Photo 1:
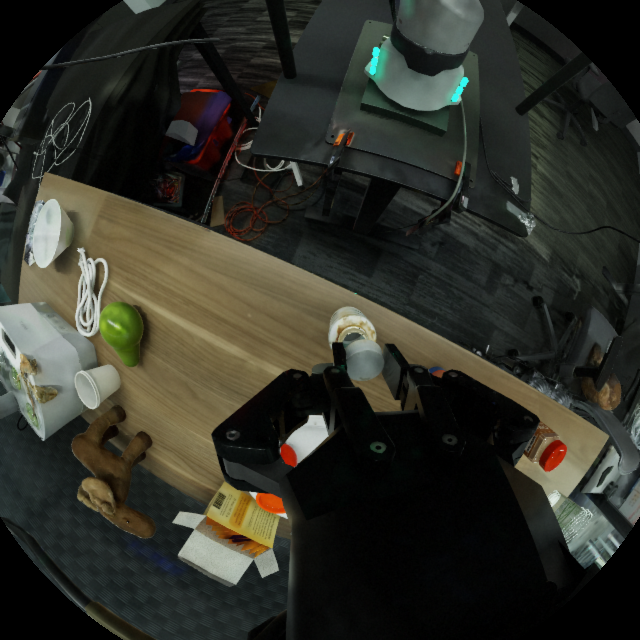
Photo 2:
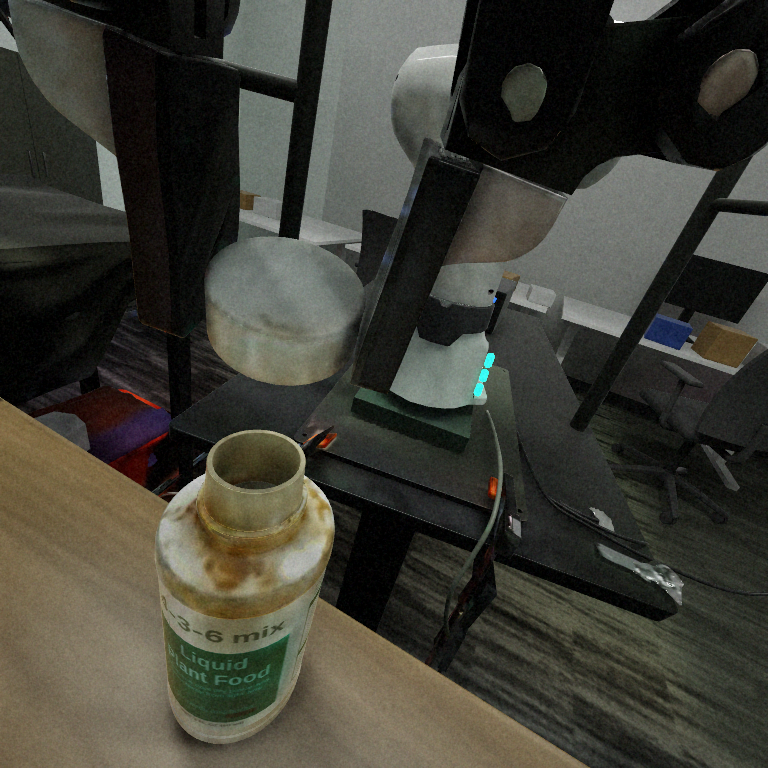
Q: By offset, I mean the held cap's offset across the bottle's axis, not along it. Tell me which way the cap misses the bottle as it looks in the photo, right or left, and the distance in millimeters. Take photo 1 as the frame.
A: Right, 2.8 millimeters
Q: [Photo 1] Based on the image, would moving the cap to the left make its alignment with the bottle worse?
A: No
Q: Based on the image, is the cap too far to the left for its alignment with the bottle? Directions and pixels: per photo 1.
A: No
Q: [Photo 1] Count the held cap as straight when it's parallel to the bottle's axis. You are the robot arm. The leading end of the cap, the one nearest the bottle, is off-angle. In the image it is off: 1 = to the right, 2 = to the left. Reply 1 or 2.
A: 2
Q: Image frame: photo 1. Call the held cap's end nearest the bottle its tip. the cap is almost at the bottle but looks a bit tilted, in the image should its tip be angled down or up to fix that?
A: its tip should be angled down.
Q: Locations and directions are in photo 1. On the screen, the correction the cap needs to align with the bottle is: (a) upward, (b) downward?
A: (b) downward
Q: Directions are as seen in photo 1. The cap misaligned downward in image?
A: No
